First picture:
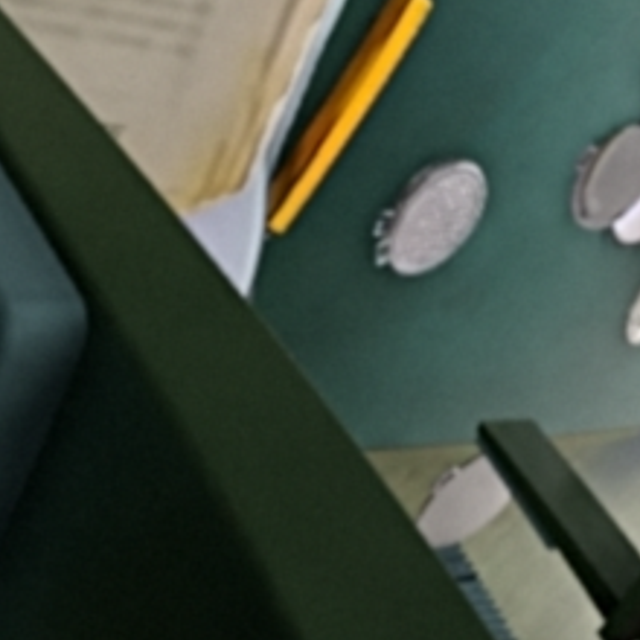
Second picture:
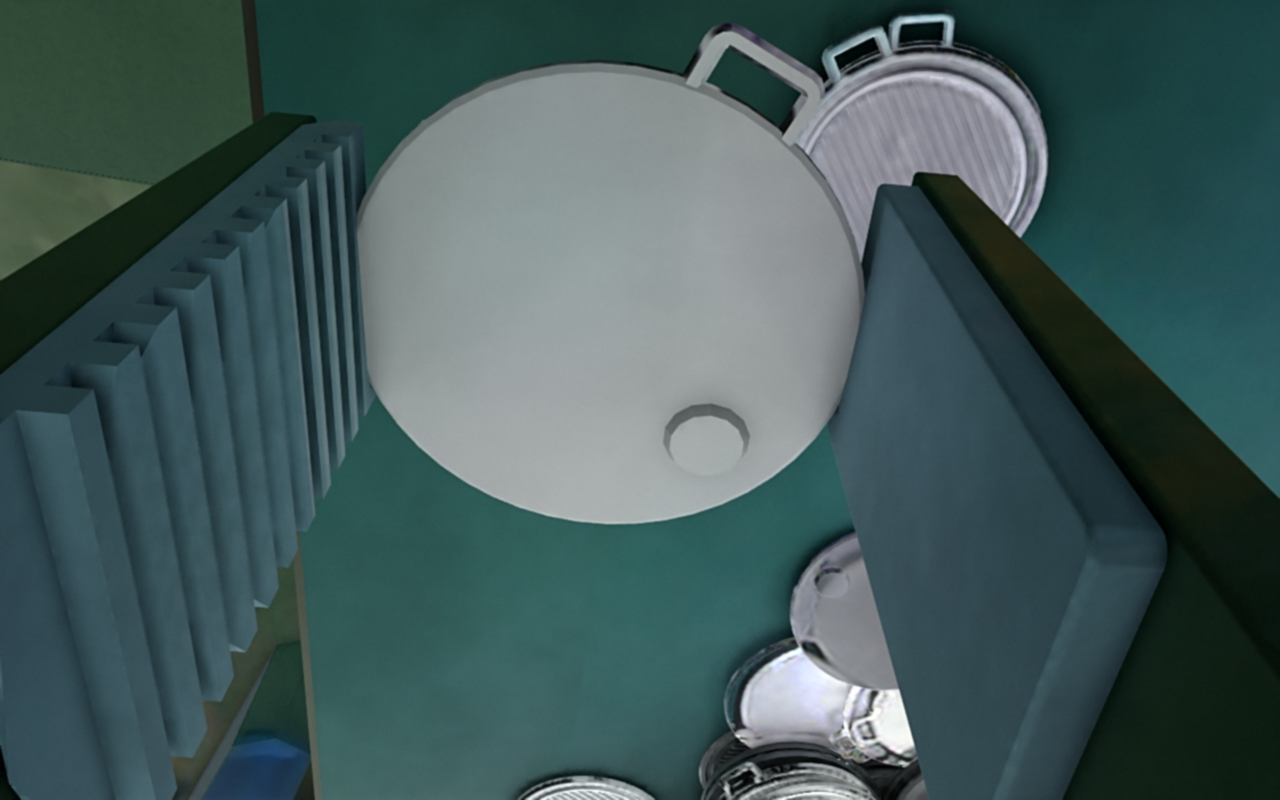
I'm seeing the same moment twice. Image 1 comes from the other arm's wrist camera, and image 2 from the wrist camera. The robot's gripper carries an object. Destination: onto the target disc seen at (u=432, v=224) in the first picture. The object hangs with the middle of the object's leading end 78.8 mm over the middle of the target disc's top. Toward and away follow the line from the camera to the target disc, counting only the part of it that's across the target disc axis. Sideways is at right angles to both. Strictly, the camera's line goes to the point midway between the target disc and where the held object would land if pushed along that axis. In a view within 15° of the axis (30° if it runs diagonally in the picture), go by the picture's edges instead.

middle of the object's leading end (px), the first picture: (467, 493)
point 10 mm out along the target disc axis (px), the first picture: (448, 241)
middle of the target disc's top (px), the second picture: (906, 172)
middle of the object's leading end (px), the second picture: (617, 297)
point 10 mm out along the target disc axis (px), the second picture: (919, 197)
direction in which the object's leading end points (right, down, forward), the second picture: [0.05, -0.55, 0.83]
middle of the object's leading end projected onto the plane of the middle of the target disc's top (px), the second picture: (647, 43)
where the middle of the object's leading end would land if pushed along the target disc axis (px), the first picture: (345, 330)

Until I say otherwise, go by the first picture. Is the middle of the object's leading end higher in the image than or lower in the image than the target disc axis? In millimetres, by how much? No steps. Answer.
44 mm lower

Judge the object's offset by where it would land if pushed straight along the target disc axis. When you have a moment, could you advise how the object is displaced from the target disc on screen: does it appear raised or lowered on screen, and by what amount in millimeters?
Lowered, 44 mm
